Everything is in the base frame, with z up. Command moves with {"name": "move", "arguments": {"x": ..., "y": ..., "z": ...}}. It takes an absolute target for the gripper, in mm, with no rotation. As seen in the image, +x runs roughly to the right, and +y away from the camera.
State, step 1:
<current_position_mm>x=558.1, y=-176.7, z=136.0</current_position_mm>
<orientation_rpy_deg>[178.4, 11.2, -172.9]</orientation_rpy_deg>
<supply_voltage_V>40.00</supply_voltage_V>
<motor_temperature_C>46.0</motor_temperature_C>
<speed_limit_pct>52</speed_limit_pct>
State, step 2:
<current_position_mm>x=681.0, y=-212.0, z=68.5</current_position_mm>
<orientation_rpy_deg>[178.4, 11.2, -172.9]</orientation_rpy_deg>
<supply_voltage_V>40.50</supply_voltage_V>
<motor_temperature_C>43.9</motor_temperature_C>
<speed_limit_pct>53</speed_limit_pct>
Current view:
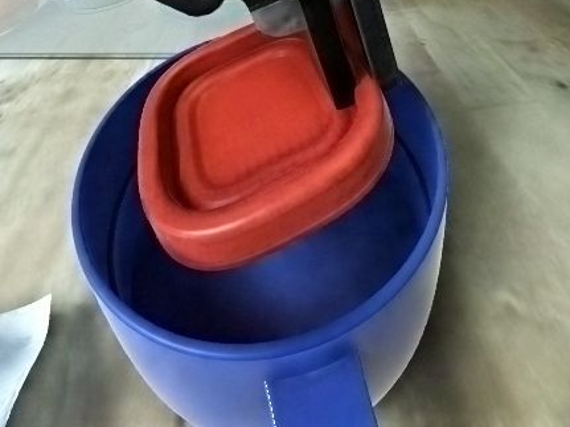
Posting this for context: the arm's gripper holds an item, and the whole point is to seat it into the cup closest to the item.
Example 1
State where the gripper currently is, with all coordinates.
x=681.0, y=-212.0, z=68.5
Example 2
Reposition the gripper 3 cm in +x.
{"name": "move", "arguments": {"x": 711.0, "y": -212.0, "z": 68.5}}
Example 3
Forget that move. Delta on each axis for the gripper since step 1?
x=122.9, y=-35.3, z=-67.5
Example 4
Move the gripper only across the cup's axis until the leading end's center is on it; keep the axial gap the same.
{"name": "move", "arguments": {"x": 677.7, "y": -208.0, "z": 68.5}}
